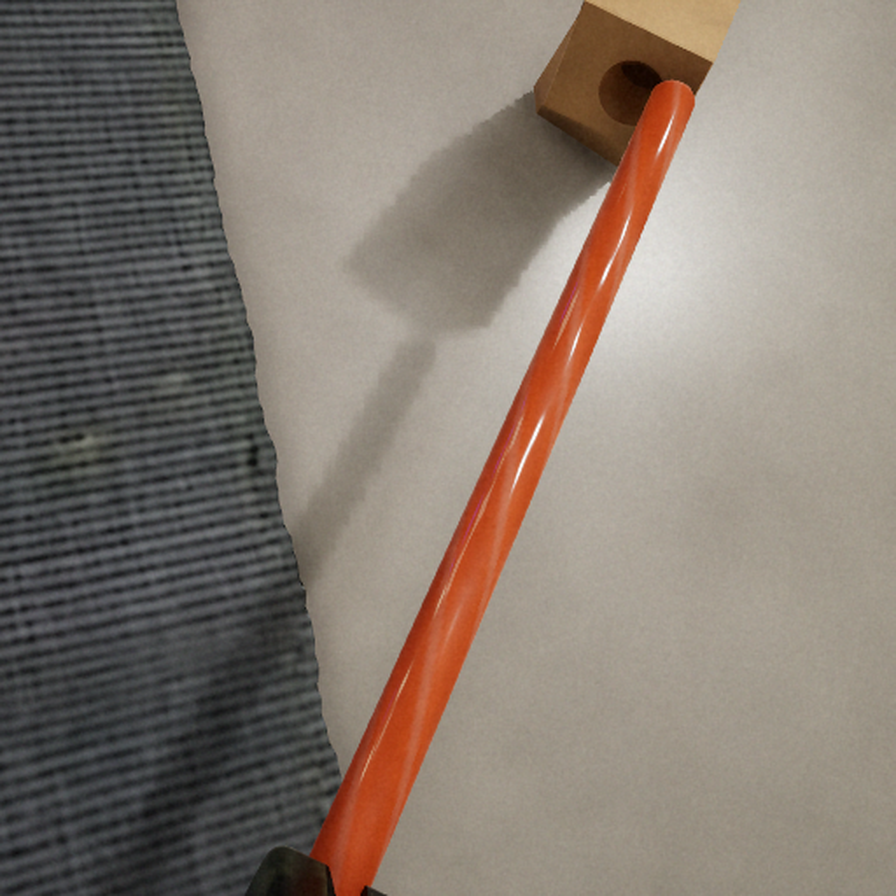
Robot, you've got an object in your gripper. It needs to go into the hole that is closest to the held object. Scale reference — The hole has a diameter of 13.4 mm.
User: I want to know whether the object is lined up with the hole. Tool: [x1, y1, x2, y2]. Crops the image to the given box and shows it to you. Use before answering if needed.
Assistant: [570, 0, 870, 300]
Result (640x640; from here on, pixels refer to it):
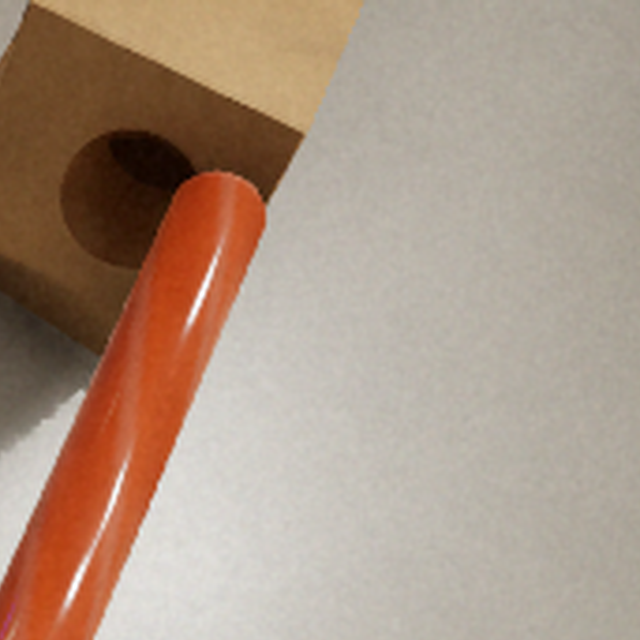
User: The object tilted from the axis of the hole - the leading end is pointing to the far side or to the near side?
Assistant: Near side
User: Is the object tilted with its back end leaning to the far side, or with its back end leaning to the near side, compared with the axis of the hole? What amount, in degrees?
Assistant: Far side, 13°
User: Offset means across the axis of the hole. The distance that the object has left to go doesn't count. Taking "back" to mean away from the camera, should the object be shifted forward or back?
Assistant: back
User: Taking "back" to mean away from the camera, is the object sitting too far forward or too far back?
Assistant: too far forward
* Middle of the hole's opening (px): (130, 200)
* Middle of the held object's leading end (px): (220, 210)
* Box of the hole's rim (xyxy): [60, 129, 201, 268]
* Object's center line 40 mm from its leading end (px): (79, 535)
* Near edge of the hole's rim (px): (160, 136)
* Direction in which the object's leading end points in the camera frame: [0.39, -0.82, 0.41]
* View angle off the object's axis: 41°
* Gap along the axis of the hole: 5 mm
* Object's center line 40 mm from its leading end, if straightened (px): (109, 450)
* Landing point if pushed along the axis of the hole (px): (233, 182)
